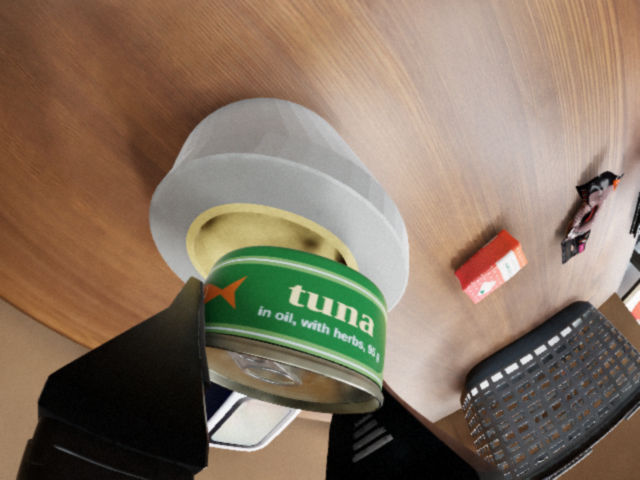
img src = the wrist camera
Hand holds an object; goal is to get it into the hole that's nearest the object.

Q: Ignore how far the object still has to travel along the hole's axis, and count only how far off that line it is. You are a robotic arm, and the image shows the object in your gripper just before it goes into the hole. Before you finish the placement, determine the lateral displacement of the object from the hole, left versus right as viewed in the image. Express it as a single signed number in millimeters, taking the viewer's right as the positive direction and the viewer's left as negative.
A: +15.3 mm
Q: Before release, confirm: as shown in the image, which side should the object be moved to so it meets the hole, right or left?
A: Left
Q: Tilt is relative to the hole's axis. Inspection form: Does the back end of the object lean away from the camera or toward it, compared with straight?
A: The back end leans 2° away from the camera.
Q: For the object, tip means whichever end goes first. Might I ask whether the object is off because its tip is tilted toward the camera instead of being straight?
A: Yes
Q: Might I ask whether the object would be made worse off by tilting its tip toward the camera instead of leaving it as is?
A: Yes
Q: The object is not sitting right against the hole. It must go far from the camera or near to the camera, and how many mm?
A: Far from the camera, by 15.3 mm.
